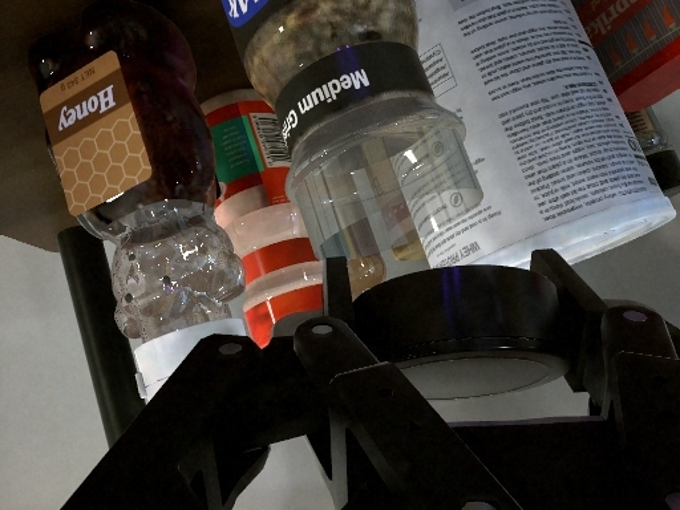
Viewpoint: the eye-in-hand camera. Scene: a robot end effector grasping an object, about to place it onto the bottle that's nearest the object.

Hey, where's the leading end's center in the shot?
[450, 306]
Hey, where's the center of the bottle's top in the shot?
[377, 171]
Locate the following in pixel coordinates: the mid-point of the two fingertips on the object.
[436, 281]
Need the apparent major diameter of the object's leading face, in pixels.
207
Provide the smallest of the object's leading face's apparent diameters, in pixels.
70
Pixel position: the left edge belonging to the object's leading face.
[352, 319]
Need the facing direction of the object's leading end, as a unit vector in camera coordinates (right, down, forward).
[-0.04, -0.90, 0.43]
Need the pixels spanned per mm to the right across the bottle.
3.7
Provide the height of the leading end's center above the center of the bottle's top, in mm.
42
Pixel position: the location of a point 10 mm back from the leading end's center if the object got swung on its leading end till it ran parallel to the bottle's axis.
[464, 343]
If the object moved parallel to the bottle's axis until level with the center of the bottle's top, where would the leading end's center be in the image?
[395, 161]
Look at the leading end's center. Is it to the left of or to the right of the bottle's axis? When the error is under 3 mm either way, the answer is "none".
right
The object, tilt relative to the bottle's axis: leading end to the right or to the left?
right
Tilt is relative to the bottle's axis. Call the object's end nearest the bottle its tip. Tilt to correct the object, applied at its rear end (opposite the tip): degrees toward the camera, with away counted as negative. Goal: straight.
-16°
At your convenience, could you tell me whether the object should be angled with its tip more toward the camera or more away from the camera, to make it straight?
Toward
